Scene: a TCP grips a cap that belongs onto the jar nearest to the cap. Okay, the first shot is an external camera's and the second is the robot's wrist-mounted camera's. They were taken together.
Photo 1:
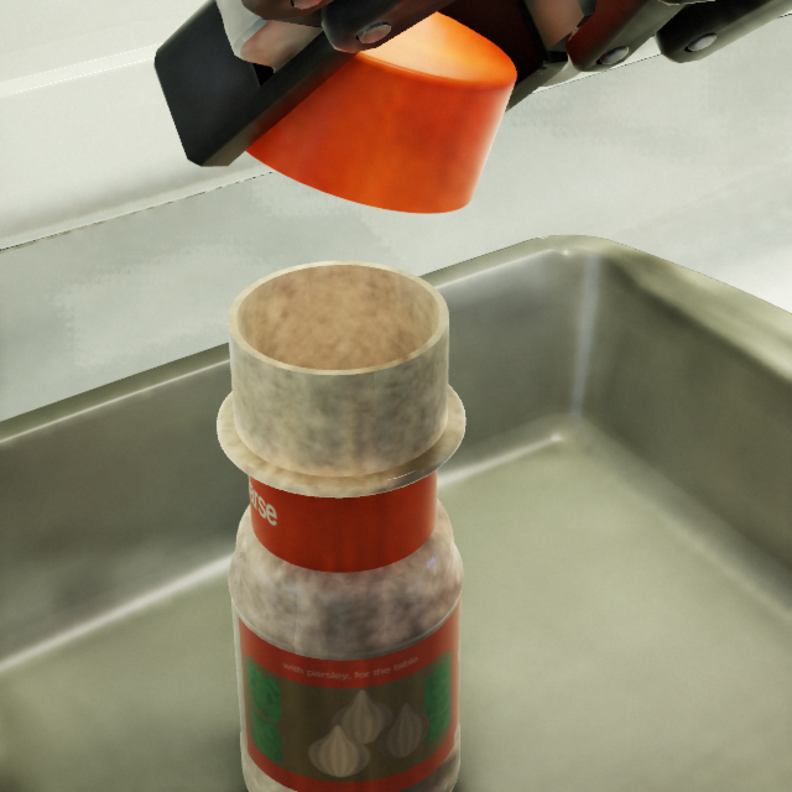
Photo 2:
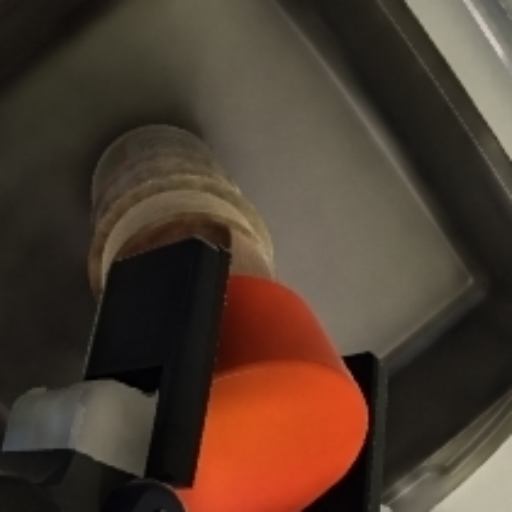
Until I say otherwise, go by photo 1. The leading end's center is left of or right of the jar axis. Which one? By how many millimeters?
right, 2.3 mm

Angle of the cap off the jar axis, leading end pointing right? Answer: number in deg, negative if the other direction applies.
-19

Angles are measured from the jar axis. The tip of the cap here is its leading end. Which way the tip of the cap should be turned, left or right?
It should be turned to the right.

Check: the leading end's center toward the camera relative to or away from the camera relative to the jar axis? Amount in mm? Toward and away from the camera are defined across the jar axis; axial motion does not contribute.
toward, 0.5 mm

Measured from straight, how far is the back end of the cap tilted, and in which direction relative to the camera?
7°, away from the camera

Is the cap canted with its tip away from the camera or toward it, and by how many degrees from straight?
Tip toward the camera, 7°
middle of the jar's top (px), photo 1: (338, 313)
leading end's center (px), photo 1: (347, 154)
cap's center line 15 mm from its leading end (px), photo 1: (375, 69)
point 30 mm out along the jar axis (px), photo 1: (333, 159)
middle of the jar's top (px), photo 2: (191, 298)
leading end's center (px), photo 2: (207, 371)
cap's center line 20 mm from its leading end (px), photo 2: (241, 452)
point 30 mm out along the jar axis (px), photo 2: (207, 356)
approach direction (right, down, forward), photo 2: [-0.16, -0.20, 0.97]
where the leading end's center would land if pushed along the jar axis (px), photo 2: (190, 309)
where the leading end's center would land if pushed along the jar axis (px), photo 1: (351, 315)
